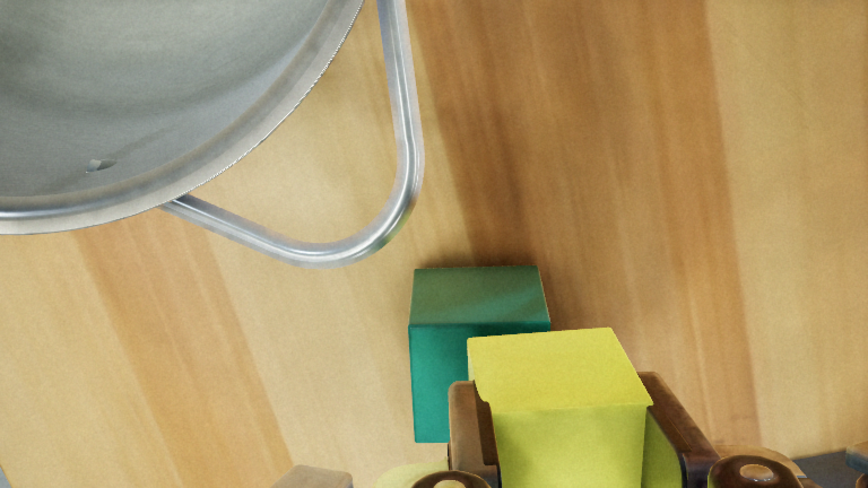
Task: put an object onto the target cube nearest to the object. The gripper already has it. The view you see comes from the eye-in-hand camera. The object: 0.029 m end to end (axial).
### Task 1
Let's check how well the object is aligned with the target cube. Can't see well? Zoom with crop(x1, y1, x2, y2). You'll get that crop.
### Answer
crop(310, 38, 760, 488)
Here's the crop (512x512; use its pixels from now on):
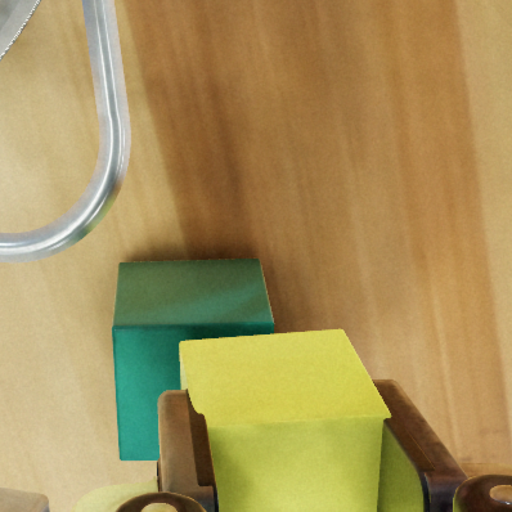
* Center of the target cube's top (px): (194, 395)
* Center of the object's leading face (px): (262, 405)
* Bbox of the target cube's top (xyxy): [110, 322, 275, 463]
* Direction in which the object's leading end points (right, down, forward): [-0.06, -0.35, 0.93]
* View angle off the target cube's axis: 32 degrees
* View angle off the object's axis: 32 degrees
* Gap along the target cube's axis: 5.0 mm
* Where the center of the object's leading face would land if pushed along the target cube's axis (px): (259, 390)

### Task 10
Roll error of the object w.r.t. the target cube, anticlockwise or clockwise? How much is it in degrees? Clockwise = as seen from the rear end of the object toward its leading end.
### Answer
Anticlockwise, 1 degree

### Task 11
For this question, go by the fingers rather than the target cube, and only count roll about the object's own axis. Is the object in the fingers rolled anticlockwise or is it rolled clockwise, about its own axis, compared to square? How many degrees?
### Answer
Anticlockwise, 1 degree

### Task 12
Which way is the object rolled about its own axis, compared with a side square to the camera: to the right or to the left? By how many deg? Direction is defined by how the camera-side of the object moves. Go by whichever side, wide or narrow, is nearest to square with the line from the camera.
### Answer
Right, 16 degrees

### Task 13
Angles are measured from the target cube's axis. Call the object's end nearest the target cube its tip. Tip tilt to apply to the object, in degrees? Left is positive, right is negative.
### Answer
-5°

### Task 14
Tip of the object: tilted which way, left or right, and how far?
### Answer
5° to the left

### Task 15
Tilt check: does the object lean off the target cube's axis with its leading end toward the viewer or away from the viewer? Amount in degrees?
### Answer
Away, 1 degree
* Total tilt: 5 degrees
